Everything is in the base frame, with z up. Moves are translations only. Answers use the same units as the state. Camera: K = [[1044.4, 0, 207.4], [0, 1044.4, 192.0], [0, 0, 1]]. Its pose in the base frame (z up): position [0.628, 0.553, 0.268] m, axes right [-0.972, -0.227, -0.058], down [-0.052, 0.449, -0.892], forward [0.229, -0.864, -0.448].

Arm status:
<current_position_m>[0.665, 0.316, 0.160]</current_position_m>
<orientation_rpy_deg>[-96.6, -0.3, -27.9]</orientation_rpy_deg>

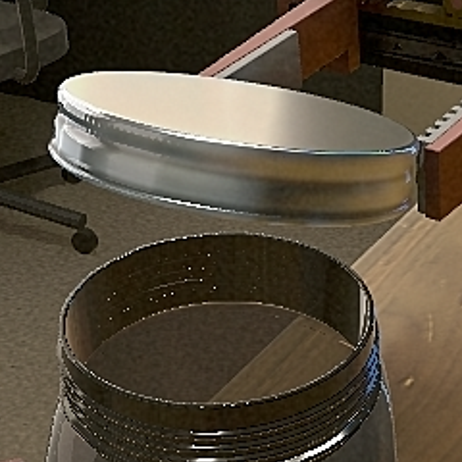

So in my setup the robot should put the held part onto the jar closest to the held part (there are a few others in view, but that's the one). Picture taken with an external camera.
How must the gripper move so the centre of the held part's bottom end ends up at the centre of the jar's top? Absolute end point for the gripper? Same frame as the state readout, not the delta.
[0.668, 0.323, 0.127]
